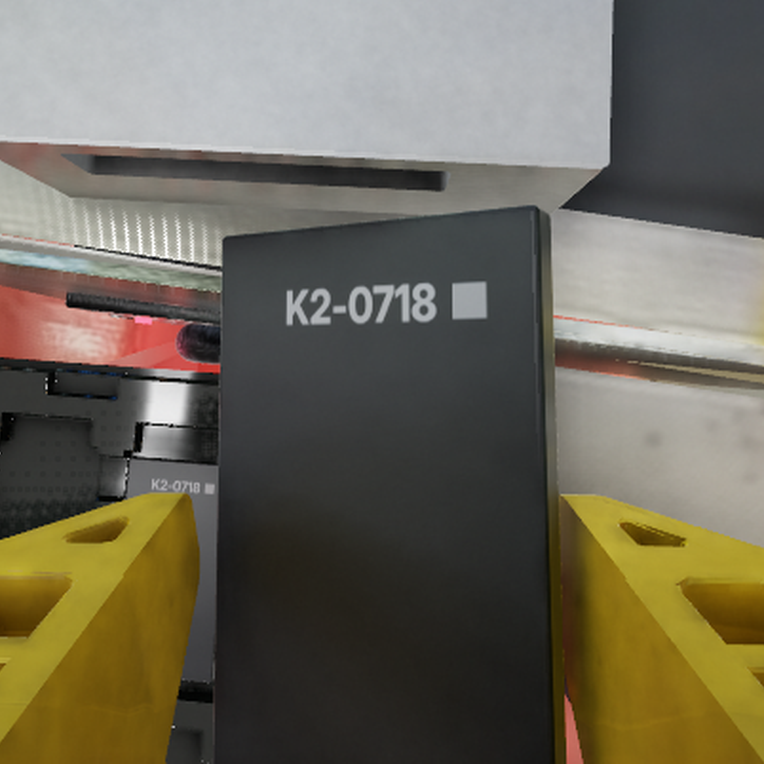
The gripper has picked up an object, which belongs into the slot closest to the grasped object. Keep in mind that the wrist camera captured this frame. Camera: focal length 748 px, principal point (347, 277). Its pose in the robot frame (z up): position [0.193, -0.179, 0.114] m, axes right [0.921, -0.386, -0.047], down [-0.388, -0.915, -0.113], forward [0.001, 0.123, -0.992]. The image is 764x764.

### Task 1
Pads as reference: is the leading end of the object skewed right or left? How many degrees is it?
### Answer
0 degrees

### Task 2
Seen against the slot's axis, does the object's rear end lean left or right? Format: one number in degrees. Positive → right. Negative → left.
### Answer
3

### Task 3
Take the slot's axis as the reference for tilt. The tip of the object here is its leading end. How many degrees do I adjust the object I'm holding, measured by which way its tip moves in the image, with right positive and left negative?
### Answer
3°

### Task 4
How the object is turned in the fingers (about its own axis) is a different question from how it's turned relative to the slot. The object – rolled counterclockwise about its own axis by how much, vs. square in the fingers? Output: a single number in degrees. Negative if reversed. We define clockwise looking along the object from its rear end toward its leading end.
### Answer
28

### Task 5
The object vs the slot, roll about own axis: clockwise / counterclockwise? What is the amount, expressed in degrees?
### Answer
27 degrees counterclockwise

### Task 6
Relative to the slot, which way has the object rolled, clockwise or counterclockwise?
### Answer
Counterclockwise

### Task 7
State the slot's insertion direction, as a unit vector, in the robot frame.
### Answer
[0.44, 0.90, 0.00]

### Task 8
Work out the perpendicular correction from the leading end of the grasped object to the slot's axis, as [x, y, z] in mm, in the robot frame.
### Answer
[-13.5, 6.6, 0.6]

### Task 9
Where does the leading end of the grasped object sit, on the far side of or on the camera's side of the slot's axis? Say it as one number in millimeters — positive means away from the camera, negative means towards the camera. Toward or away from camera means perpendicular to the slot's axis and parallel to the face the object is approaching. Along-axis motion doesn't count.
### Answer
-1

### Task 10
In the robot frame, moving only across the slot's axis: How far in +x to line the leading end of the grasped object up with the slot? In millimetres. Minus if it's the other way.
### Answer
-13
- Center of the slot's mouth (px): (258, 173)
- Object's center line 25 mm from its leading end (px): (372, 422)
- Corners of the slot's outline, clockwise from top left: (56, 153), (451, 171), (444, 191), (90, 174)
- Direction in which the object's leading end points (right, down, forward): [0.00, -0.99, 0.11]
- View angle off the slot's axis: 76 degrees
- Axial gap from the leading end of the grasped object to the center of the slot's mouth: 6 mm
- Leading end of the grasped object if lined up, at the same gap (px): (255, 218)
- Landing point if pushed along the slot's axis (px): (374, 179)
